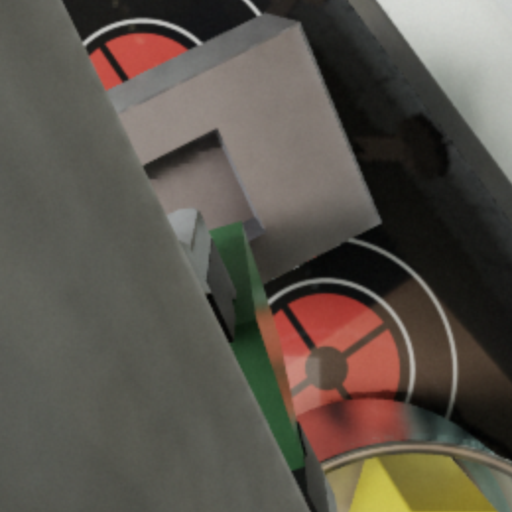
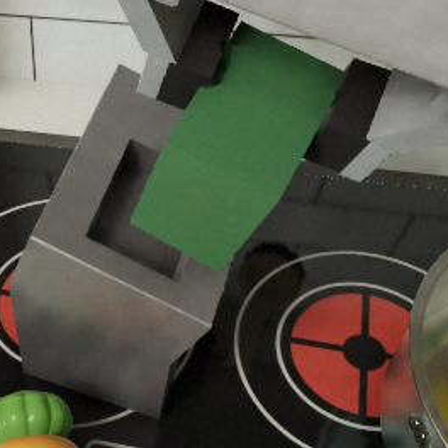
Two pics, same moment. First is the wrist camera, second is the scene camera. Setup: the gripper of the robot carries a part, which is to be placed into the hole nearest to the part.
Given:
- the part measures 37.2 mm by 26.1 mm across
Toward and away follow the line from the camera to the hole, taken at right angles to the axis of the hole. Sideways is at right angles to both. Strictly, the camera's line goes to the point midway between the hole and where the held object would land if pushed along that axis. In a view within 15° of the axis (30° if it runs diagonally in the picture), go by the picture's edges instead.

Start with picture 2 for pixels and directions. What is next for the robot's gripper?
Swing the part's rear end 4° right and 11° away from the camera, pivoting on its leading end. Roll it 7° counterclockwise, as seen from its rear end. Shift the part 9 mm left and 4 mm away from the camera. Then push it straight in.
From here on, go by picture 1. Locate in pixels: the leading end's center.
(173, 303)
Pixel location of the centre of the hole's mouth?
(165, 220)
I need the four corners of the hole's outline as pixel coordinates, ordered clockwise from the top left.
(58, 207), (217, 127), (266, 232), (115, 310)
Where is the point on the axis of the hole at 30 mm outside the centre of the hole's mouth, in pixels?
(188, 282)
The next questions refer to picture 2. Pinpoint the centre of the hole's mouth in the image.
(153, 207)
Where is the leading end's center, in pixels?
(205, 192)
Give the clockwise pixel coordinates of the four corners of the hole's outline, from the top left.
(130, 138), (216, 180), (179, 283), (84, 236)
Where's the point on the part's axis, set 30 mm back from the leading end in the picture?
(246, 127)
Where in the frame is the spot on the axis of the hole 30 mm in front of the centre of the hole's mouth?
(199, 141)
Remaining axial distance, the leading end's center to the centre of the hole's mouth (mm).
20 mm
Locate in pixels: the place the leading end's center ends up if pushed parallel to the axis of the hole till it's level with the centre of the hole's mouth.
(174, 233)
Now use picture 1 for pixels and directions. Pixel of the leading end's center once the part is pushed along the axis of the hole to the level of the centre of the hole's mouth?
(160, 259)
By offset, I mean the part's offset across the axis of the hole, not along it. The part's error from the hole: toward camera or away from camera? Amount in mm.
Away from camera, 9 mm.
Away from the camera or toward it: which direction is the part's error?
Away from the camera.
